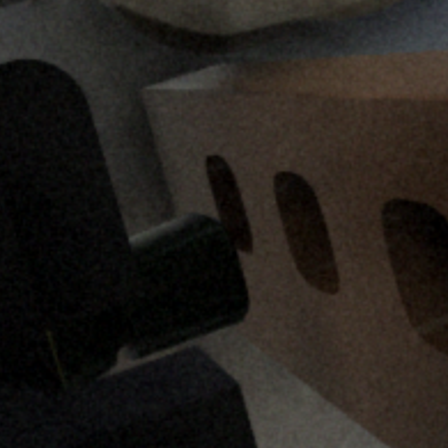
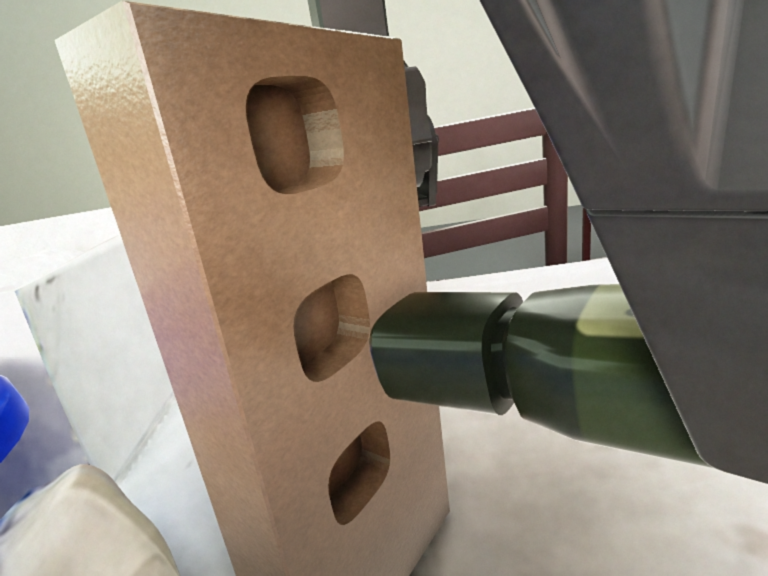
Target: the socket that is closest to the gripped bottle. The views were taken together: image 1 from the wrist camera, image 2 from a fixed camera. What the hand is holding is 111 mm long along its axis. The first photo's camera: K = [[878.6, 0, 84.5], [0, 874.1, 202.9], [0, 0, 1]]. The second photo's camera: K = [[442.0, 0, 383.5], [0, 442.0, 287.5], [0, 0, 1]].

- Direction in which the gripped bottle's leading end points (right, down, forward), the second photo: [-0.78, 0.01, 0.63]
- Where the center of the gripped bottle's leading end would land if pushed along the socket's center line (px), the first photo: (303, 235)
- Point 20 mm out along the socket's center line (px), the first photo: (213, 264)
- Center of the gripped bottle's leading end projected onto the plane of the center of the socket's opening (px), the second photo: (339, 330)
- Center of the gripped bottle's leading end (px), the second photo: (400, 342)
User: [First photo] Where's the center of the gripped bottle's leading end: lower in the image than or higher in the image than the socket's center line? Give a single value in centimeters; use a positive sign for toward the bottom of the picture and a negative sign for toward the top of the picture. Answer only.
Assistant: 0.05
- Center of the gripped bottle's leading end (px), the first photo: (222, 264)
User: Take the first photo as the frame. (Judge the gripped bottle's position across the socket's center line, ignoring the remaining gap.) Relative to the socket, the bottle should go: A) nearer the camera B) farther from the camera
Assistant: A
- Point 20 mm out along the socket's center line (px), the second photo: (406, 340)
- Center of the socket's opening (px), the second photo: (335, 326)
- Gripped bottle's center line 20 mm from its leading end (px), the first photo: (132, 298)
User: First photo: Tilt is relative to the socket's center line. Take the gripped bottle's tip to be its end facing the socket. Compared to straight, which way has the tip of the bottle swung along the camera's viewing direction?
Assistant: Away from the camera
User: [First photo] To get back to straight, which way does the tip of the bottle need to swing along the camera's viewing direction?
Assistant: Toward the camera
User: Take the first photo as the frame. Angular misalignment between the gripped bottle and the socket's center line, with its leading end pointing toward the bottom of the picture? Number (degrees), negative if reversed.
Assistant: -1
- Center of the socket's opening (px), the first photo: (305, 232)
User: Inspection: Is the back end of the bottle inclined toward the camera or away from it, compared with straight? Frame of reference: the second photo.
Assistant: The back end is inclined 5° toward the camera.
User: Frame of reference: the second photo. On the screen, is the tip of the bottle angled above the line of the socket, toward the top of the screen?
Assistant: No
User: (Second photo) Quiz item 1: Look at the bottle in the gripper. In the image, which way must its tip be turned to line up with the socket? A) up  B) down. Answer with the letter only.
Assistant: A
